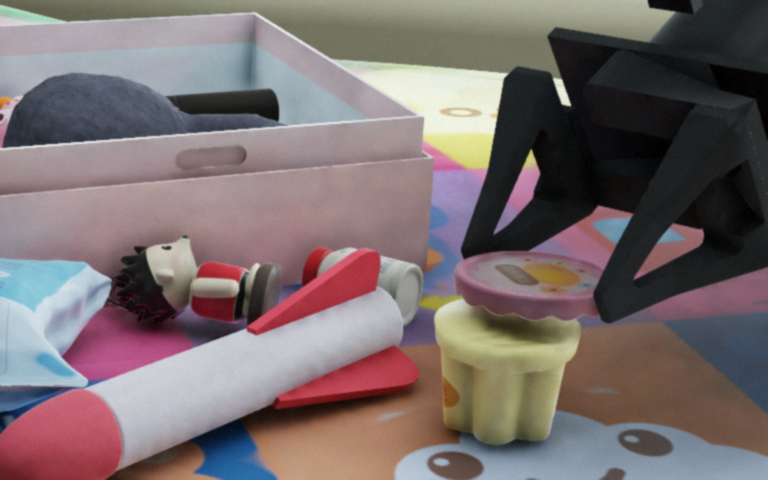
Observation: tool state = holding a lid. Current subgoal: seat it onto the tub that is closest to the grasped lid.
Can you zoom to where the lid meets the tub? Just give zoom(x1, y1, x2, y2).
zoom(390, 130, 700, 440)
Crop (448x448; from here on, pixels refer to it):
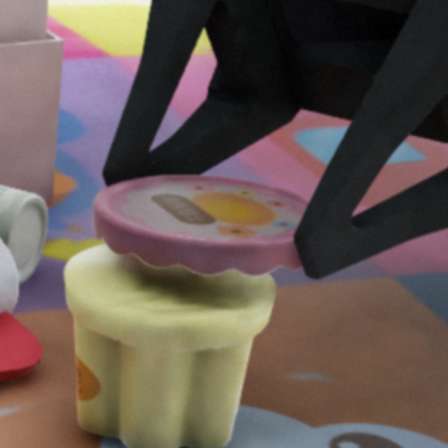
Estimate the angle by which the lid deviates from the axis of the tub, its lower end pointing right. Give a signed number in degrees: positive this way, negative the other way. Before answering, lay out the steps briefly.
Lower end at (208, 240)
10 mm back along its center line: (211, 201)
If it were straight, that would be at (211, 202)
The difference has a component of 0.5 px left
At about 4.09 px/mm, that's 0.5 / 4.09 = 0.1 mm
Its tail end leans asin(0.1 / 10) = 1° that way, so its lower end points right
Final answer: 1
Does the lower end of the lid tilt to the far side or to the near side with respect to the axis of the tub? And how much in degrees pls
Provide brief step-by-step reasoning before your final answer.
If it were straight, the lid would be seen about 69° from end-on
It's seen about 72° from end-on
Its tail end leans 72 - 69 = 3° to the far side, so its lower end points to the near side
Final answer: near side, 3 degrees
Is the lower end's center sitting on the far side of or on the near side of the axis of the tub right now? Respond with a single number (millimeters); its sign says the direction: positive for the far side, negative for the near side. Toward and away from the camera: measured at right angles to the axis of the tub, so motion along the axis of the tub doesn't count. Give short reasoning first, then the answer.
Lower end at (208, 240), tub at (170, 279)
Gap along the axis ≈ 6.4 mm
Pushed straight on, it lands at (206, 264)
Its miss has a component of 18.8 px to the far side
Scale that way ≈ 1.54 px/mm
Offset = 18.8 / 1.54 = 12.2 mm
Final answer: 12.2
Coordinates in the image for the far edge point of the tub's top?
(174, 240)
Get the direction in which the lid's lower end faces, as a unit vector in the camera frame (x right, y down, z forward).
[-0.05, 0.96, 0.28]
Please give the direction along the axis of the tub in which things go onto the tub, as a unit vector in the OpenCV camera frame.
[-0.06, 0.94, 0.34]
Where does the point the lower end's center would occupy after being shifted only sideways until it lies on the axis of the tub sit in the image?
(172, 255)
